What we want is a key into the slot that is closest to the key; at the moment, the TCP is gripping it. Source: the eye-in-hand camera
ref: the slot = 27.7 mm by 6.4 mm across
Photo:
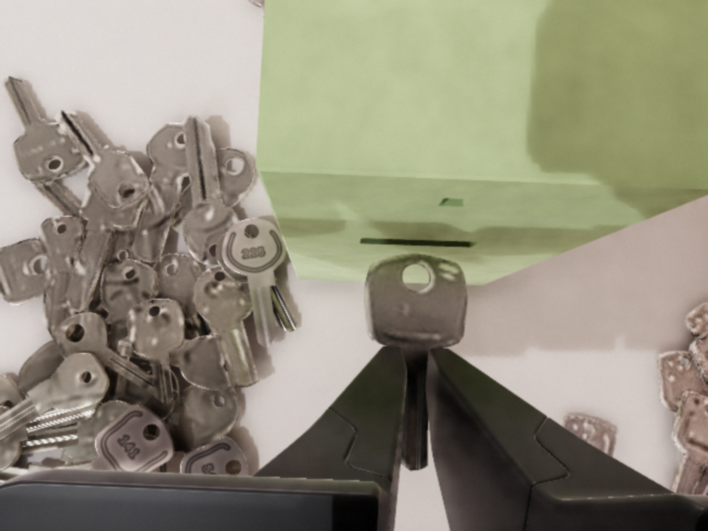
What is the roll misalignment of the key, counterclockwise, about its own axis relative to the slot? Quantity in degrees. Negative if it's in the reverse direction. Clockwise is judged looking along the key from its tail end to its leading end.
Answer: 1
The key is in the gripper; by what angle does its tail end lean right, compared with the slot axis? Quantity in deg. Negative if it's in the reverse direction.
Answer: -1
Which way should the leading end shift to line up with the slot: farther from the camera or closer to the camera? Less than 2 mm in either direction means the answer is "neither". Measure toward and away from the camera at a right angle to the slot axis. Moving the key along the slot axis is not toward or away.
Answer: farther
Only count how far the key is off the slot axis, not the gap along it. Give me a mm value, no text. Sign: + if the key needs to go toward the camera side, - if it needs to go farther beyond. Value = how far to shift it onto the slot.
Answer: -4
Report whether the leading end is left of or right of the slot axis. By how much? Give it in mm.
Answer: 0 mm
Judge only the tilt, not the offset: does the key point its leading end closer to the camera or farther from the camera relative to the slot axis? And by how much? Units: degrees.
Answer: farther, 2 degrees
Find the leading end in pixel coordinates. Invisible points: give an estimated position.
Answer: [416, 254]
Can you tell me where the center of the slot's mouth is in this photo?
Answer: [417, 242]
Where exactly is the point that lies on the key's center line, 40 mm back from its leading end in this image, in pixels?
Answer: [414, 436]
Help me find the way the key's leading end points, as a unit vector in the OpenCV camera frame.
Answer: [0.04, -0.98, 0.19]
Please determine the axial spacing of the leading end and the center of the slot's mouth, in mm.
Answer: 4 mm
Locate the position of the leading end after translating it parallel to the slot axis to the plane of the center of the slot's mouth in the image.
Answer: [416, 238]
